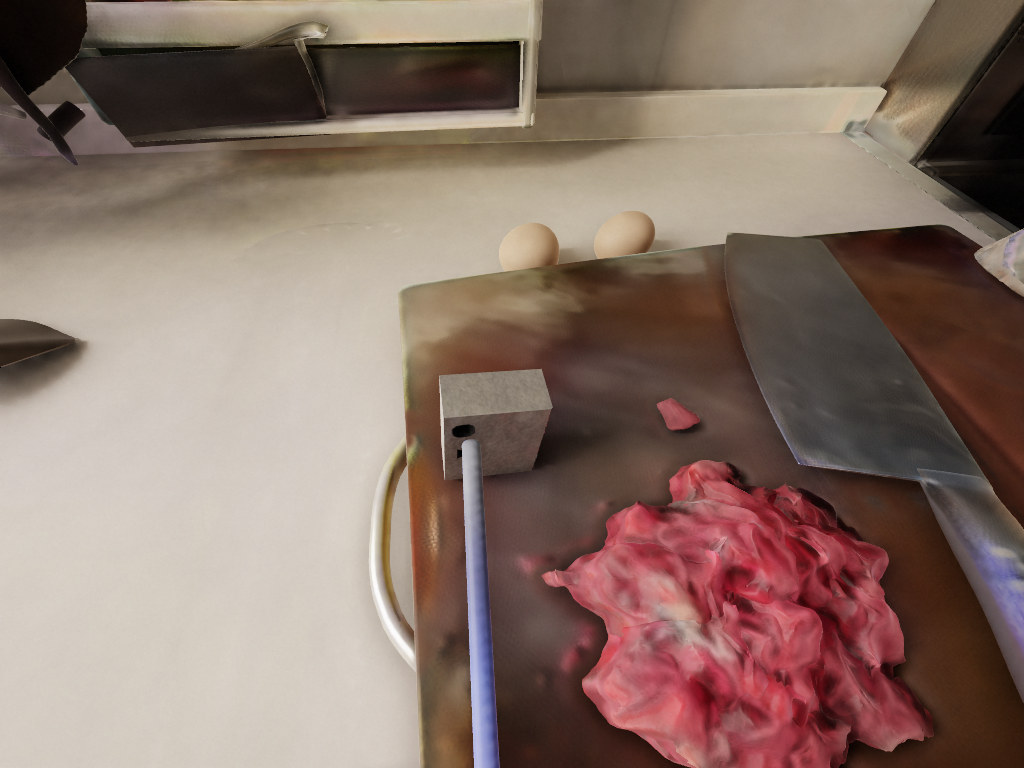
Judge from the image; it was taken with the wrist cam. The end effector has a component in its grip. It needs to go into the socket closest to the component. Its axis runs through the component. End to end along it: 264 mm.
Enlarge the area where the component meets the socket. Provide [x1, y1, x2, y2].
[420, 390, 540, 510]
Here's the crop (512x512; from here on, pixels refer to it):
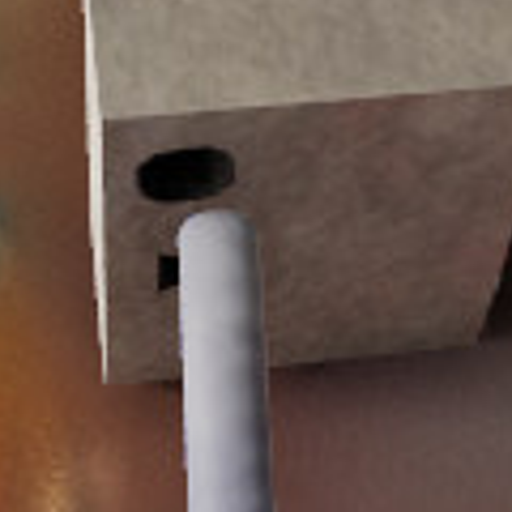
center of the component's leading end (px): (218, 222)
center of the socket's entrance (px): (185, 175)
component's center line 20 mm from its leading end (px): (229, 449)
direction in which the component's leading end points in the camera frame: [-0.10, -0.85, 0.51]
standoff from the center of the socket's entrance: 6.3 mm
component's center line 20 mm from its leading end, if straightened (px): (247, 436)

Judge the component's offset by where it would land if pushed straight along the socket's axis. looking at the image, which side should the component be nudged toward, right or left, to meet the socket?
left

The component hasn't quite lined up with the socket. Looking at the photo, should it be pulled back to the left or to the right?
It should be pulled back to the left.

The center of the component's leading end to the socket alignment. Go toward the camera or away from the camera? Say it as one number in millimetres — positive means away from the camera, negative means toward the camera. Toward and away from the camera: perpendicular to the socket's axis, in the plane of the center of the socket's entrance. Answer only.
1.7

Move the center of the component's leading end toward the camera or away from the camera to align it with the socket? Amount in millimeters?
away, 1.7 mm

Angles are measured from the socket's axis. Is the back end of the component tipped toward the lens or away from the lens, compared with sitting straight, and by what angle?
Away from the lens, 7°

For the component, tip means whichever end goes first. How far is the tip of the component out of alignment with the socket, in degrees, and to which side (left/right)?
5 degrees, right

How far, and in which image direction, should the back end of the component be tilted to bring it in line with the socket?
5° to the right
